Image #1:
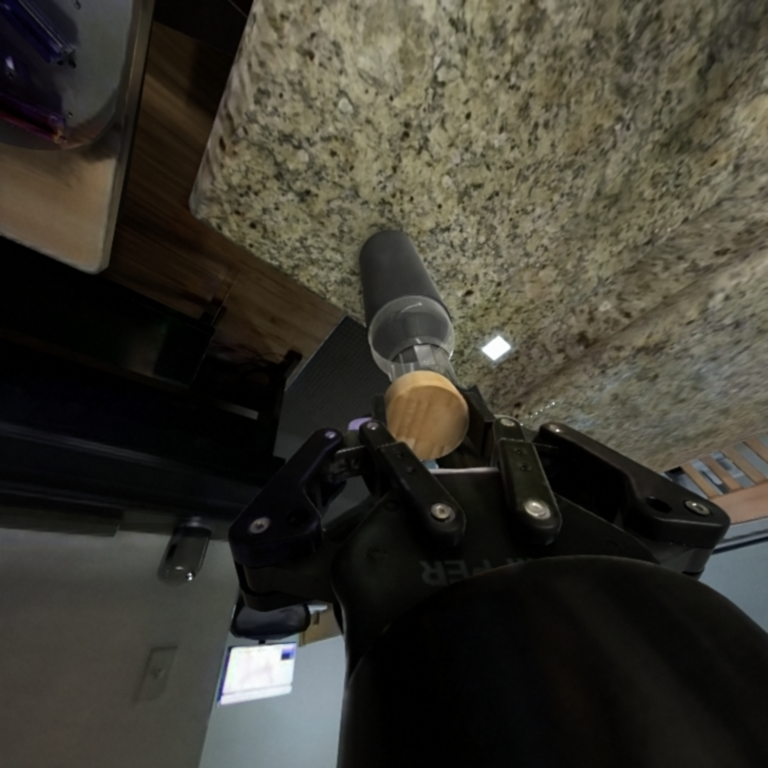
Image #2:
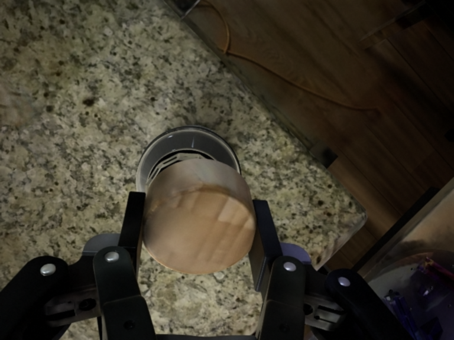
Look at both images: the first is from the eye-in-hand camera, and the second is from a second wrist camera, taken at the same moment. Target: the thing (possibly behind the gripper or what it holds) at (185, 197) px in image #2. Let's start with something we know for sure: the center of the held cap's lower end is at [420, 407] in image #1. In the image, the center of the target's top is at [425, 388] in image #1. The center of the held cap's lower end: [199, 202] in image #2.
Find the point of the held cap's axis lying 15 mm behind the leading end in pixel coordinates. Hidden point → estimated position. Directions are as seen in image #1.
[424, 417]
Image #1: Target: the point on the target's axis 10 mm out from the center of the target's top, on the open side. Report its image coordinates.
[429, 398]
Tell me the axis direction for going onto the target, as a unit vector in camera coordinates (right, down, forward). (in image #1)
[-0.10, -0.70, 0.71]
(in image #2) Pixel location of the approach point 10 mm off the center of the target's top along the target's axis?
[185, 201]
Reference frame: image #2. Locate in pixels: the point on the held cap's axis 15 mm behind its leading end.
[199, 223]
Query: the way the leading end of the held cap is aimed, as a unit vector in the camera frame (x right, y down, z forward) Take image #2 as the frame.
[-0.08, -0.54, 0.84]
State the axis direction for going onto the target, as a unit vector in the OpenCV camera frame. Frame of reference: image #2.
[-0.07, -0.12, 0.99]
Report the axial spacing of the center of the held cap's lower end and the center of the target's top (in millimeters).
15
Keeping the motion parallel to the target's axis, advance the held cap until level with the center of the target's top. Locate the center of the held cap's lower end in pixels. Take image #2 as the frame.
[199, 196]
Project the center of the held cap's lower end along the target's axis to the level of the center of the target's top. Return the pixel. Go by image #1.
[415, 390]
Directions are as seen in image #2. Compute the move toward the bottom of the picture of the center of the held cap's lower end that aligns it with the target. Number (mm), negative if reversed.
1
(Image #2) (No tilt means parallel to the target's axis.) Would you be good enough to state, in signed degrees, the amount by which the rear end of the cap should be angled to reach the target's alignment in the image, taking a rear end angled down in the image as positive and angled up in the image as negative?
-25.3°
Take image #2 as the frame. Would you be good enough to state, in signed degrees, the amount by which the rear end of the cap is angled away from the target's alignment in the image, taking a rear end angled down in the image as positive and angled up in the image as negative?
+25.3°
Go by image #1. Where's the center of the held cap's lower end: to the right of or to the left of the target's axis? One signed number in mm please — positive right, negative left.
-7
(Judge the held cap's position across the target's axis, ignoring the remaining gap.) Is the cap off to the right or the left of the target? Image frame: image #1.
It's off to the left.
